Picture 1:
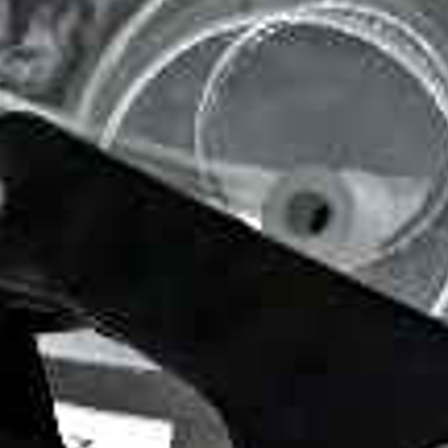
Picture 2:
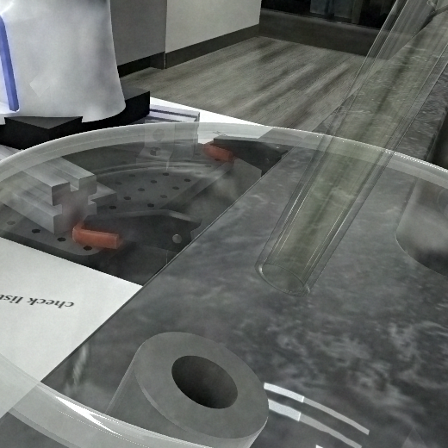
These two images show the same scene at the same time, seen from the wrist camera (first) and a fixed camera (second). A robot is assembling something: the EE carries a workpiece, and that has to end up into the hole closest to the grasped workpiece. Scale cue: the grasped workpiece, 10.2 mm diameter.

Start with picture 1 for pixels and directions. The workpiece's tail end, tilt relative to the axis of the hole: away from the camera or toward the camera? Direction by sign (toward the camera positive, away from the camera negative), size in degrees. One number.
-1
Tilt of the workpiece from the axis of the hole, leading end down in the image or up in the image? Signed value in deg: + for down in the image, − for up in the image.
-3
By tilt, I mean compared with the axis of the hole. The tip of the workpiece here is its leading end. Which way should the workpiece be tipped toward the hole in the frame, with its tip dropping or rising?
dropping
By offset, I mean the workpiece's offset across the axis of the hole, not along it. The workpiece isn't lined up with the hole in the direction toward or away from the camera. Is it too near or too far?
Too far
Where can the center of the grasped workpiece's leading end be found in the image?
(251, 196)
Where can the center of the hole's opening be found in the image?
(307, 213)
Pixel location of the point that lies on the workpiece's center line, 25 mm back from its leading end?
(215, 187)
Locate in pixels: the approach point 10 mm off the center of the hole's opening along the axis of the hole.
(297, 208)
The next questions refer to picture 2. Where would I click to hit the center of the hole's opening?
(205, 381)
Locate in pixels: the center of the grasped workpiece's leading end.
(281, 278)
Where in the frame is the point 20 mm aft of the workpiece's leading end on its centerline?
(342, 171)
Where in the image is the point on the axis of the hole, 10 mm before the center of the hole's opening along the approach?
(232, 337)
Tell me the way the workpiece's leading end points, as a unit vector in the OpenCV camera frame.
[-0.43, 0.78, 0.46]
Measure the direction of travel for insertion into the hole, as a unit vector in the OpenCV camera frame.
[-0.45, 0.75, 0.48]
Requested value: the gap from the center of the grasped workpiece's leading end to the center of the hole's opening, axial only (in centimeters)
1.9
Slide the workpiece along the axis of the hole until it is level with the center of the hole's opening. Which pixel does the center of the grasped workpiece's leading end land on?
(230, 360)
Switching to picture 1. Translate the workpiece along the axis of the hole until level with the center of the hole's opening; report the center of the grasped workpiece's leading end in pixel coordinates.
(272, 205)
